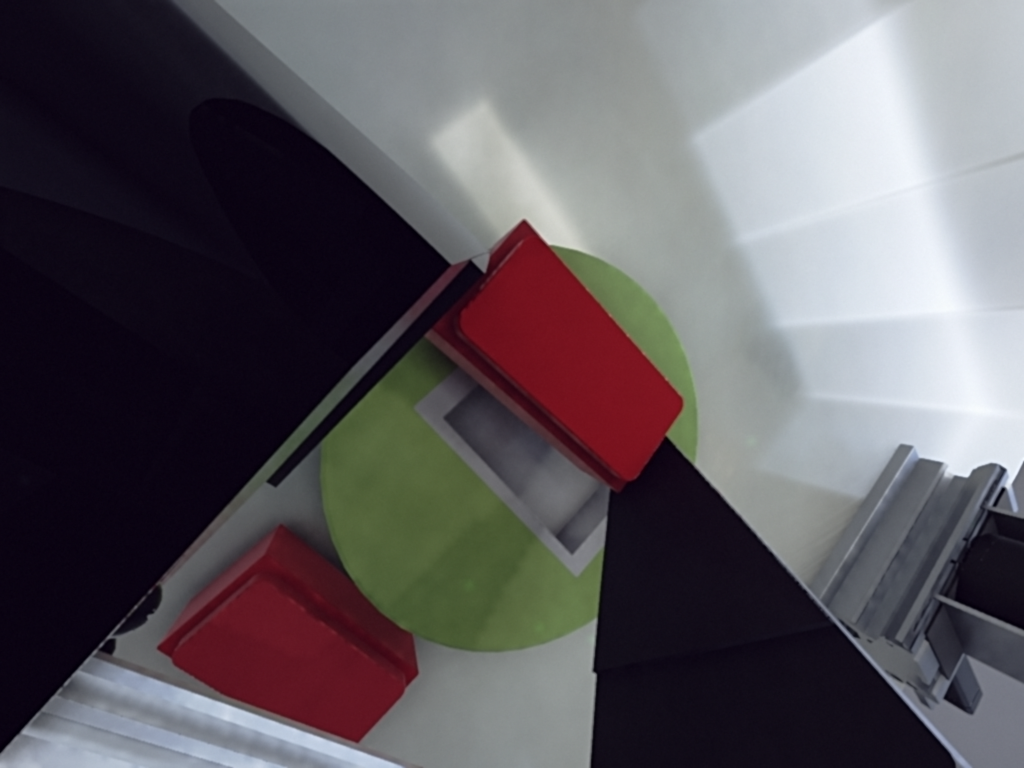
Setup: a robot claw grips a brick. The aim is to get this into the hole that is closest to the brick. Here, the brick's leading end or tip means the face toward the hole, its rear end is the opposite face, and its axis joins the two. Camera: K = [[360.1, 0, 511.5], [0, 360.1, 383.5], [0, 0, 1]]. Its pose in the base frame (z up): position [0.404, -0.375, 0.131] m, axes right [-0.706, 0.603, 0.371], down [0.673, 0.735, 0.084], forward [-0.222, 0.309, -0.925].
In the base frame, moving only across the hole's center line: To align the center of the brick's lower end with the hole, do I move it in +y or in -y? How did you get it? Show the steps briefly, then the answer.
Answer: Move down in the image ≈ 24.5 mm, along [0.87, 0.49, 0.00]
Move away from the camera ≈ 14.6 mm, along [-0.49, 0.87, 0.00]
y: 24.5 × 0.49 + 14.6 × 0.87 = 24.7 mm
So: +y

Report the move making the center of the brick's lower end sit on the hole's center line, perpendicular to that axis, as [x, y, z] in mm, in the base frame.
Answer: [14.2, 24.8, 0.0]

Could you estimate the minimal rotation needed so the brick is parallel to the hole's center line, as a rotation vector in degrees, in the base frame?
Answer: [0, -1, 0]

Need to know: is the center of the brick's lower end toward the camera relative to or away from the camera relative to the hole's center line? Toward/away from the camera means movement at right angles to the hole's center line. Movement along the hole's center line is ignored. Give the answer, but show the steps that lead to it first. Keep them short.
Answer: Leading end at (541, 365), hole at (549, 454)
Gap along the axis ≈ 4.5 mm
Pushed straight in, it lands at (534, 364)
Its miss has a component of 42.5 px toward the camera
Scale that way ≈ 2.91 px/mm
Offset = 42.5 / 2.91 = 14.6 mm
So: Toward

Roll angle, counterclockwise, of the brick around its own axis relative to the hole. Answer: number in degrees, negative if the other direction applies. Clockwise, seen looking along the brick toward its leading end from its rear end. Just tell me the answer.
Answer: 8

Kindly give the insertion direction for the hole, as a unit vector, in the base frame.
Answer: [0.00, 0.00, -1.00]

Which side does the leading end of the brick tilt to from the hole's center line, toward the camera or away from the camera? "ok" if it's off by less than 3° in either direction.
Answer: ok

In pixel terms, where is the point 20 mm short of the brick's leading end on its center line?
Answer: (578, 368)

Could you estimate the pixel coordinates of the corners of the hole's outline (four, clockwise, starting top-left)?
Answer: (442, 417), (524, 340), (634, 483), (572, 556)

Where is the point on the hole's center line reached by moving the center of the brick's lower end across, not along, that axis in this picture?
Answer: (556, 458)

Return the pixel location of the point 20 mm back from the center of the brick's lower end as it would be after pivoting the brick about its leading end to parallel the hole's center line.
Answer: (579, 368)
